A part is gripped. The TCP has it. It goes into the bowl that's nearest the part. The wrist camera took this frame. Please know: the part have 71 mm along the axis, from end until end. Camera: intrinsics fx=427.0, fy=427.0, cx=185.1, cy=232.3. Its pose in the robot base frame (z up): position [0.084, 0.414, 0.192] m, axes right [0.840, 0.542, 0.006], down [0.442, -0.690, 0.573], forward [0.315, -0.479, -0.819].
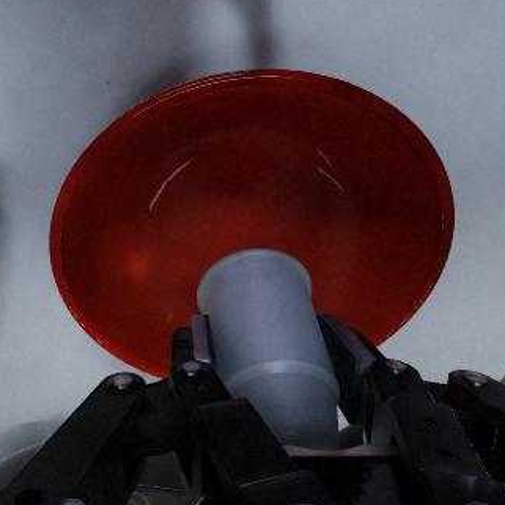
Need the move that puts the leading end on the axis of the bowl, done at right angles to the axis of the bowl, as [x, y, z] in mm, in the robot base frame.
[-5.0, 4.2, 0.0]

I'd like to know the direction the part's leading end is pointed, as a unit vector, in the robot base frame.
[0.00, -0.01, -1.00]

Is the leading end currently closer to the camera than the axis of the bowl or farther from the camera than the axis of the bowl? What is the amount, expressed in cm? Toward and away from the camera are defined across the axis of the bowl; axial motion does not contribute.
0.65 cm farther

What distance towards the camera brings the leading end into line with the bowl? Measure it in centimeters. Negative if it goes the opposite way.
0.65

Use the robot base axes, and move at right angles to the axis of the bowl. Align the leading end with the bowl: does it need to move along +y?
Yes

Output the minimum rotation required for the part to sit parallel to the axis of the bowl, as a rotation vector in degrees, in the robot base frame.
[1, 0, 0]
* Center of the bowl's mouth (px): (248, 272)
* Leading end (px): (253, 291)
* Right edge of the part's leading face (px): (309, 281)
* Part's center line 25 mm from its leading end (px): (263, 338)
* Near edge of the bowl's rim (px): (212, 90)
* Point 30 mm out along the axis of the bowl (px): (259, 327)
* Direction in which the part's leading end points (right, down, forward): [-0.01, -0.57, 0.82]
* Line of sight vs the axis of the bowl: 41 deg
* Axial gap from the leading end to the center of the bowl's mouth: 0.45 cm
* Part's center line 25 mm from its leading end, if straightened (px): (262, 338)
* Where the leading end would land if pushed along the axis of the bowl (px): (251, 284)
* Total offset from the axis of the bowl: 0.65 cm
